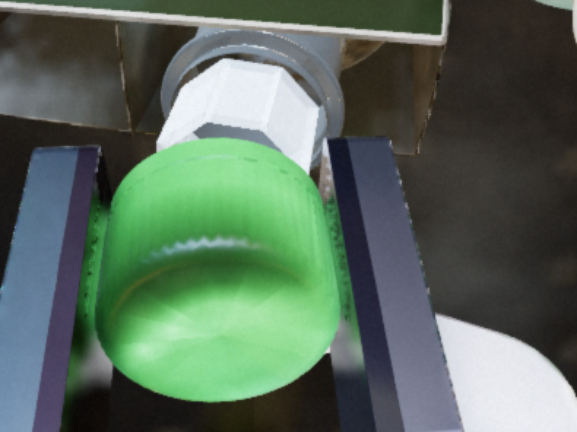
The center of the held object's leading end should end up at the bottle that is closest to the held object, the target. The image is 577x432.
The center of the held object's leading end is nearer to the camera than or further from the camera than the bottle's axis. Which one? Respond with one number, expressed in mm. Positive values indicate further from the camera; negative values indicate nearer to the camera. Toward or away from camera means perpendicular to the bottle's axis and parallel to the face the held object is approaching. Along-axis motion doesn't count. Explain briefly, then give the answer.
Leading end at [218, 222], bottle at [230, 179]
Gap along the axis ≈ 6.5 mm
Pushed straight on, it lands at [228, 188]
Its miss has a component of 9.5 px further from the camera
Scale that way ≈ 5.93 px/mm
Offset = 9.5 / 5.93 = 1.6 mm
=> +1.6
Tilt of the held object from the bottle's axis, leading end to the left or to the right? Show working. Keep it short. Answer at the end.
Leading end at [218, 222]
10 mm back along its center line: [219, 284]
If it were straight, that would be at [199, 283]
The difference has a component of 19.2 px to the right
At about 9.11 px/mm, that's 19.2 / 9.11 = 2.1 mm
Its back end leans asin(2.1 / 10) = 12° that way, so its leading end points to the left
=> left
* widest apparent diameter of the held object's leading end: 214 px
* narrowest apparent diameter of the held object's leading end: 158 px
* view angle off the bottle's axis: 41°
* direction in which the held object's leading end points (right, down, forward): [-0.09, -0.58, 0.81]
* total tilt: 13°
